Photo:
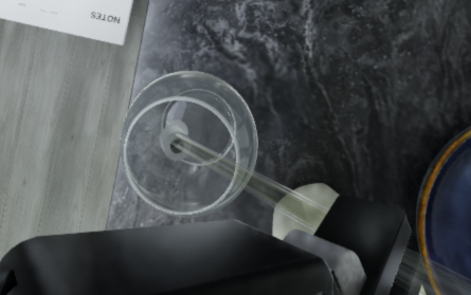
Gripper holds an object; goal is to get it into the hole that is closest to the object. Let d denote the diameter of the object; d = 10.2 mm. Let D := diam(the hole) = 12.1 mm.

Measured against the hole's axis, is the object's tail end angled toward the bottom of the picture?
yes
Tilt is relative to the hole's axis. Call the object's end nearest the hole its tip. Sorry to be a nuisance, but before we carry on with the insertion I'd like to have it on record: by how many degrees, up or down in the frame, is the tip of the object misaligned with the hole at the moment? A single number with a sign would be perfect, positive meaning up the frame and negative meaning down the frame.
+2°
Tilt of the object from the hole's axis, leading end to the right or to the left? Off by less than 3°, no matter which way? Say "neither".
left
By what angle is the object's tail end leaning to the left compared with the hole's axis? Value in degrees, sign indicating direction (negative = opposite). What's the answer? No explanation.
-14
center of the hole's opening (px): [177, 146]
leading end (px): [176, 139]
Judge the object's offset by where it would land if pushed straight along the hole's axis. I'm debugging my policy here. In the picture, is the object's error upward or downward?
Upward
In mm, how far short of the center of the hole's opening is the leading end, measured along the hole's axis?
Unclear from nearly end-on: probably 0 to 28 mm. A side view would help.
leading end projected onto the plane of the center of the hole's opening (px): [175, 137]
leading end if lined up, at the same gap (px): [178, 148]
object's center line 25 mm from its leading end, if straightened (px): [180, 145]
